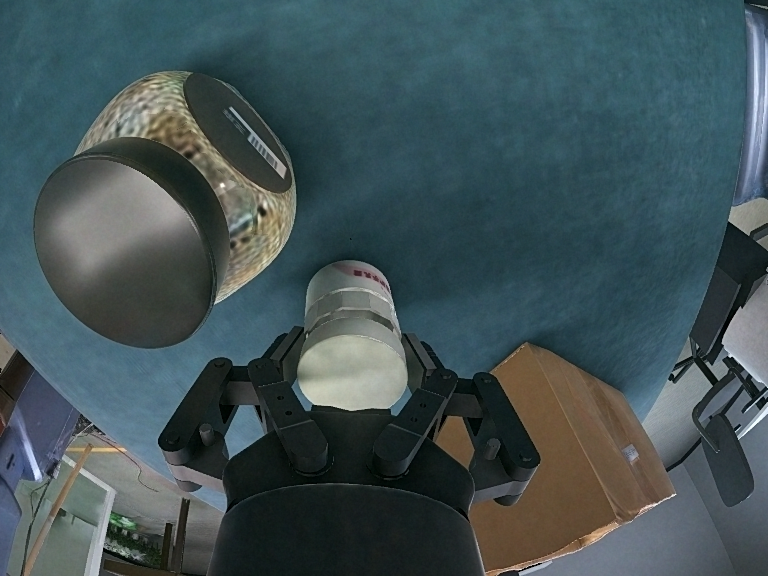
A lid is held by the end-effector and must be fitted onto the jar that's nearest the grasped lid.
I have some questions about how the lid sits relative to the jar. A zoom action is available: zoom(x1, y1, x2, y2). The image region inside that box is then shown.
zoom(270, 240, 480, 450)
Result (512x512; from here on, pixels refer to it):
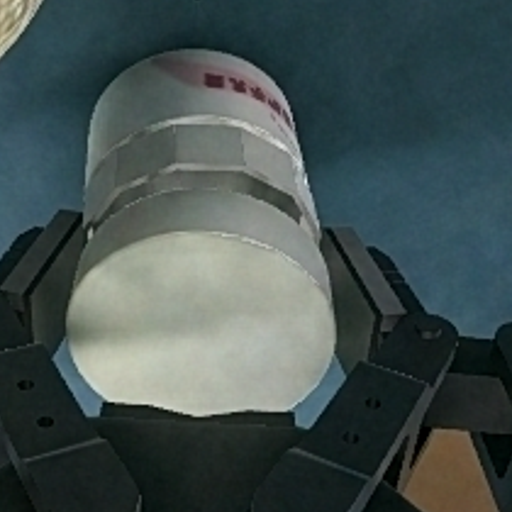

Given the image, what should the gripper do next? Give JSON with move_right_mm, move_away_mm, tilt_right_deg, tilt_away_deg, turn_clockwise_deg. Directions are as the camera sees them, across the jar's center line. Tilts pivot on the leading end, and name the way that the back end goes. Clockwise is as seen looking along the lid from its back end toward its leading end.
{"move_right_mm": 0.3, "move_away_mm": -4.4, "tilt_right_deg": 5, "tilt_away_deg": 9, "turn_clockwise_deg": 0}

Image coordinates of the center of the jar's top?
(200, 256)

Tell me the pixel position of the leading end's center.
(202, 293)

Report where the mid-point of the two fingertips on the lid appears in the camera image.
(204, 251)

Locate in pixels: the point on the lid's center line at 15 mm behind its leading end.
(200, 340)

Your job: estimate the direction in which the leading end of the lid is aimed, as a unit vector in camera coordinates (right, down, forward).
[-0.04, -0.46, 0.89]

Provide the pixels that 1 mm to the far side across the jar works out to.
3.3

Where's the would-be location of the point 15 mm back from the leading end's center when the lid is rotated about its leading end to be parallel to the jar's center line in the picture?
(207, 347)

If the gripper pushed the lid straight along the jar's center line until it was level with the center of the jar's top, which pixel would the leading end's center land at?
(200, 270)

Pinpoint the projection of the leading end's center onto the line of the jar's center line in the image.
(202, 279)
